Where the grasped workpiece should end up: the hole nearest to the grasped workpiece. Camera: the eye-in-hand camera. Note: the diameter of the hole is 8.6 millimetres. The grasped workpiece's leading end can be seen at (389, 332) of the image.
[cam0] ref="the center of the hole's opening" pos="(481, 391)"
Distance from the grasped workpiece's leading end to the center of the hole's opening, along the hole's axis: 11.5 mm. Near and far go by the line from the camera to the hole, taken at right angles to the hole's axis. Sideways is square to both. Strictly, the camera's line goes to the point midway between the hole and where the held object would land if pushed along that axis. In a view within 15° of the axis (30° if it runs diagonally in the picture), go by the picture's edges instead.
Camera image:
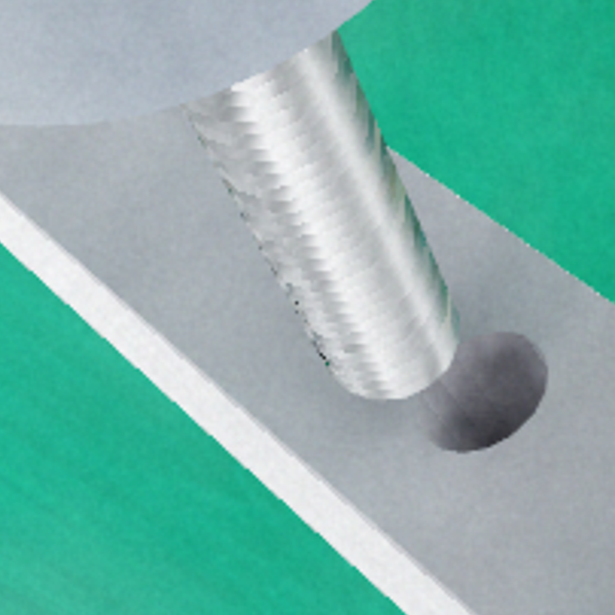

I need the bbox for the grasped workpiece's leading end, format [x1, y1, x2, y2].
[319, 267, 459, 399]
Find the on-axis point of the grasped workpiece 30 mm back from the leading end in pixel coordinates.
(271, 92)
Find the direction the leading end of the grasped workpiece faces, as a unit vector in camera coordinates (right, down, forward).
[0.18, 0.44, 0.88]
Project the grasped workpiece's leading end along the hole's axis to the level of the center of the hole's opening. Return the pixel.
(476, 444)
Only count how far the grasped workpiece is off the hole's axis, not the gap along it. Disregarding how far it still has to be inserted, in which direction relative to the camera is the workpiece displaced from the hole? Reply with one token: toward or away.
toward
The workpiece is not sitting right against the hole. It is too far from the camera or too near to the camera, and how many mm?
Too near to the camera, by 3.2 mm.
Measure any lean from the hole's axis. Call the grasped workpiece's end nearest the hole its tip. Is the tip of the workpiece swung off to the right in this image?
No.
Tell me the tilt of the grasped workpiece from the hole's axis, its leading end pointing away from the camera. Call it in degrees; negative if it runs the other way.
+22
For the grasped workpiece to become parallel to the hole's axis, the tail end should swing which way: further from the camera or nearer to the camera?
further
